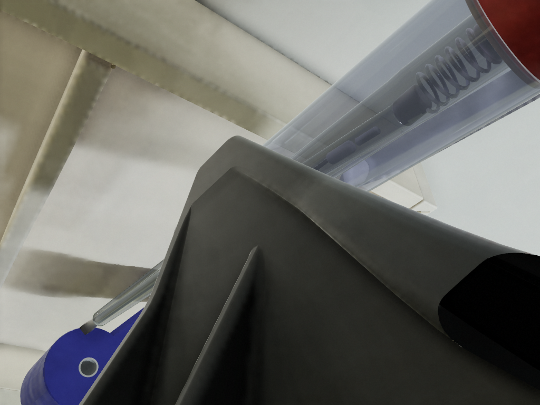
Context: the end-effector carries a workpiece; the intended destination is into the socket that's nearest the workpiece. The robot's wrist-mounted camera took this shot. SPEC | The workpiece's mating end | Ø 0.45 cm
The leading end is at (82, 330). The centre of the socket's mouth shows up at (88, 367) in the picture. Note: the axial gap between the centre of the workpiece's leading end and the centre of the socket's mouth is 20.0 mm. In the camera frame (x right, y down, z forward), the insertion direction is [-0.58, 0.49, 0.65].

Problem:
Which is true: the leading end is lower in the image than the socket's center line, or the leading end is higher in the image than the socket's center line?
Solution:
Higher

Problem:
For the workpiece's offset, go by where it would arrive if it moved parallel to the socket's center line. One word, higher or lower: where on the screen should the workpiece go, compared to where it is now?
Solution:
lower
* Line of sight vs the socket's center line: 21°

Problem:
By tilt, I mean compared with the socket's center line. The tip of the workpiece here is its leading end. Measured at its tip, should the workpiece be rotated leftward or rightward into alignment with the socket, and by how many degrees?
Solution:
Rightward, 2°
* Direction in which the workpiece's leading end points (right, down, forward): [-0.61, 0.43, 0.67]

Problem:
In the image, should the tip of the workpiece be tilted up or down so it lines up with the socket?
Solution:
down

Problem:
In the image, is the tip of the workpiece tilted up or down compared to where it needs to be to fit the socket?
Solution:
up
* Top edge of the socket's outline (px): (90, 359)
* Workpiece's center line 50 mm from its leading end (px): (155, 279)
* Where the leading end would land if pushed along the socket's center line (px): (64, 349)
